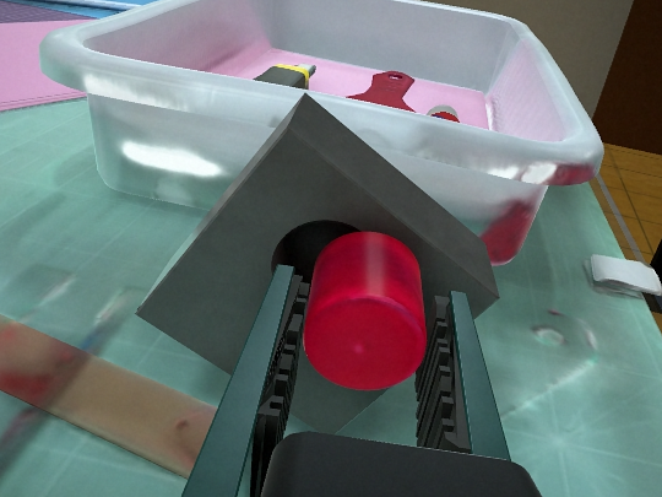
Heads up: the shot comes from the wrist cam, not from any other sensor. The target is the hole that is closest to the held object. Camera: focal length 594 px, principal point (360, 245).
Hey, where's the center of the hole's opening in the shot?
(326, 269)
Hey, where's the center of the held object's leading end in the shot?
(366, 275)
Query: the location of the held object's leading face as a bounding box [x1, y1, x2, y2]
[313, 231, 420, 316]
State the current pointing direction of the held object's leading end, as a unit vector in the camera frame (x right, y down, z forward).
[0.05, -0.54, 0.84]
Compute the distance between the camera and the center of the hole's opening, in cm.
16.2 cm
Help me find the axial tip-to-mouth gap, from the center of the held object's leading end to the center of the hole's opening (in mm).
1.8
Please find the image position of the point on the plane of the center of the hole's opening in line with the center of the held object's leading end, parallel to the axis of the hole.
(366, 272)
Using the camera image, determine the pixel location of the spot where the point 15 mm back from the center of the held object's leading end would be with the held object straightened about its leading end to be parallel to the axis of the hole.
(363, 308)
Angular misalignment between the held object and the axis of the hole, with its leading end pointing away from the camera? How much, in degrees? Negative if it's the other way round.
-3
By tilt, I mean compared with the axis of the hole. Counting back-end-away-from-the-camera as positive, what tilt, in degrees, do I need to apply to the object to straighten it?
-3 degrees
